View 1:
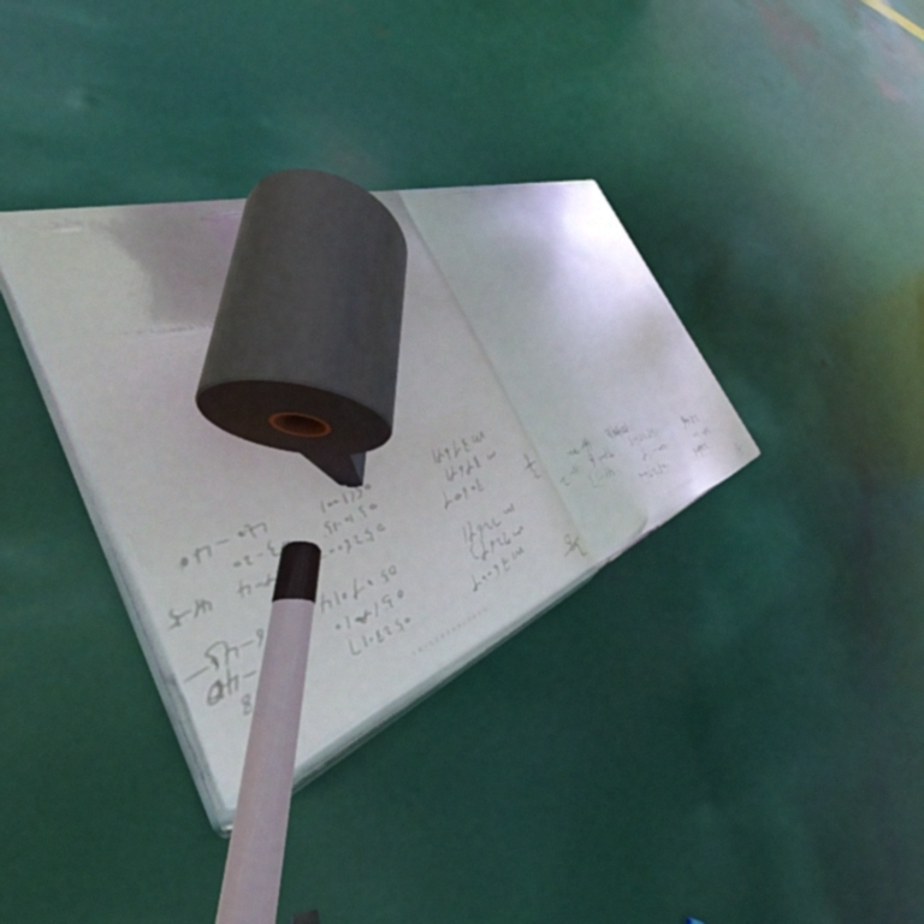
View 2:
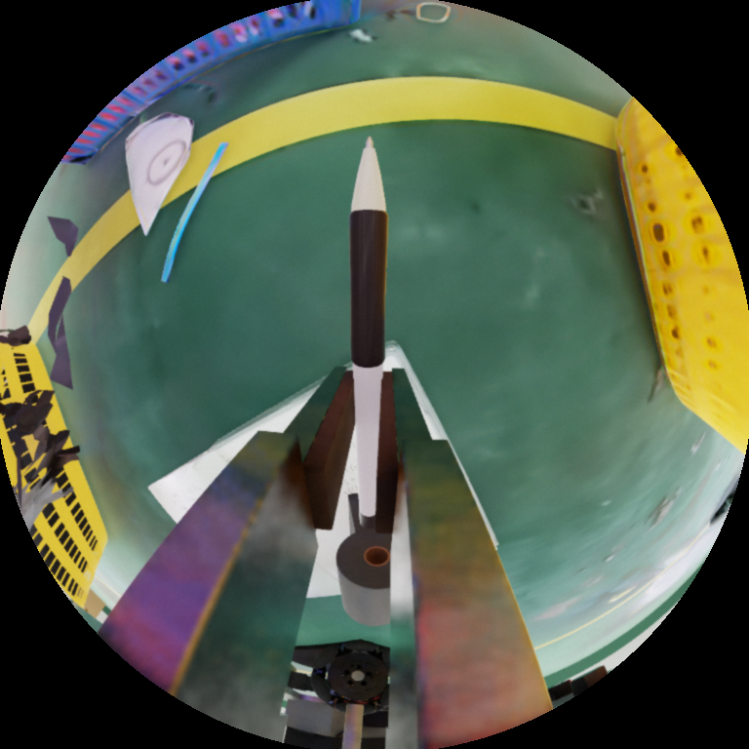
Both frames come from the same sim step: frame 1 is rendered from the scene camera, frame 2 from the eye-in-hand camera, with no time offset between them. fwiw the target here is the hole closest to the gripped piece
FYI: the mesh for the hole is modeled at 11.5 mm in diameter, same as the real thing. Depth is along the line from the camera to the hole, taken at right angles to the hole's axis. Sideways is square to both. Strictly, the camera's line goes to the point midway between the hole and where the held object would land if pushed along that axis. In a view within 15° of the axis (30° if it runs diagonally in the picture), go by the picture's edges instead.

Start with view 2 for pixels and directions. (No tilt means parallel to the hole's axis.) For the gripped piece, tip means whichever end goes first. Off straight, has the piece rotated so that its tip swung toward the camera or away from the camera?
Away from the camera

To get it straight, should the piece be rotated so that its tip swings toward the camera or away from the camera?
Toward the camera

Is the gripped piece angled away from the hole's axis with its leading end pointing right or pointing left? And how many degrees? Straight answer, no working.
0°

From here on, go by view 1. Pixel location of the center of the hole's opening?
(300, 425)

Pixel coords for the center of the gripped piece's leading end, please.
(302, 546)

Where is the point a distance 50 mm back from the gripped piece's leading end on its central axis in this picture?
(255, 857)

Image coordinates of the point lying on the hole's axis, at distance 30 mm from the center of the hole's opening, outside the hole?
(279, 555)

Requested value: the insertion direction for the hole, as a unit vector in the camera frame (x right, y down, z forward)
[0.02, -0.95, 0.32]

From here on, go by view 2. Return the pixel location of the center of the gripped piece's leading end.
(368, 522)

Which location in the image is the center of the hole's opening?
(376, 556)

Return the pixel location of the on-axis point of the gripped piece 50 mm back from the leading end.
(368, 445)

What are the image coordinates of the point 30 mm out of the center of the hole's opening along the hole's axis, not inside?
(378, 519)

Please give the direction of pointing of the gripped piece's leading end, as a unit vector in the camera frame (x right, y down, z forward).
[-0.01, 0.89, 0.46]

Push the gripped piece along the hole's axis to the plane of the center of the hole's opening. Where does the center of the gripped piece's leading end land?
(368, 556)

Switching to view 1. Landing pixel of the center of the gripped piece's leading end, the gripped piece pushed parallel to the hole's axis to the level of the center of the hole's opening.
(319, 427)
